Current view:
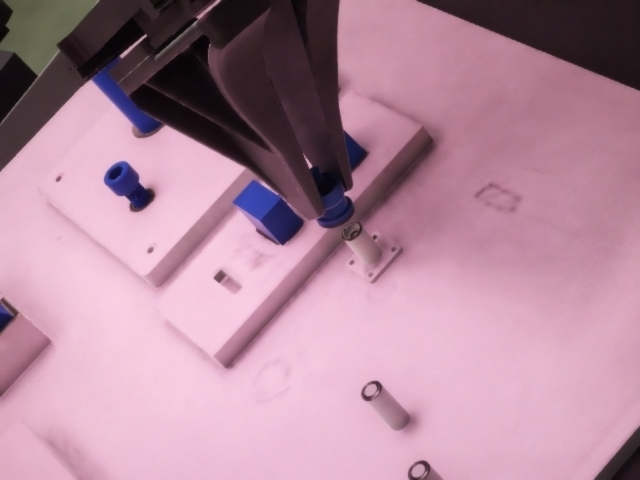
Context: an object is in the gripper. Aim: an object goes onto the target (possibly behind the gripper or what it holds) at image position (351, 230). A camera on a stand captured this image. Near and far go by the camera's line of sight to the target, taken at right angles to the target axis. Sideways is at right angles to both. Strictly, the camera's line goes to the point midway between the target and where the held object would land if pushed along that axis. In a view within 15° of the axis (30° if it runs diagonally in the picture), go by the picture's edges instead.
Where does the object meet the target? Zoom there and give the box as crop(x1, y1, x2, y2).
crop(270, 160, 380, 270)
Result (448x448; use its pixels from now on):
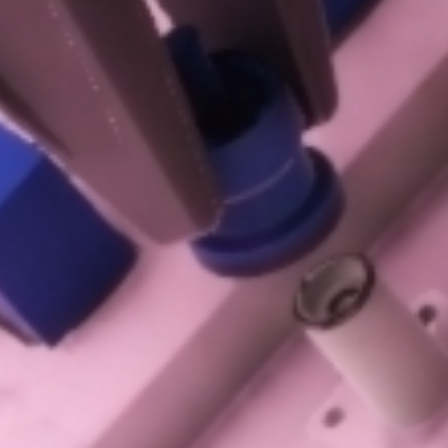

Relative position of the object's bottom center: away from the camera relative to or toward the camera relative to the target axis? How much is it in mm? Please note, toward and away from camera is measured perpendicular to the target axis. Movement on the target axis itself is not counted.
0.2 mm away

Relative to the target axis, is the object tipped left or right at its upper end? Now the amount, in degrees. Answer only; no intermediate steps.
11.5 degrees right

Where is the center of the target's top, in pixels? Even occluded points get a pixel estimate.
[331, 289]

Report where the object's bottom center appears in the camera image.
[270, 224]

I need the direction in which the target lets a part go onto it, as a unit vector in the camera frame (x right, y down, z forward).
[0.52, 0.59, 0.62]

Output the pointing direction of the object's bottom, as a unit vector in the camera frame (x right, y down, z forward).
[0.36, 0.71, 0.61]

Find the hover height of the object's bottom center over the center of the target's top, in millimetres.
9.7

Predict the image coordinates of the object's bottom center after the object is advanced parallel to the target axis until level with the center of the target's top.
[327, 290]
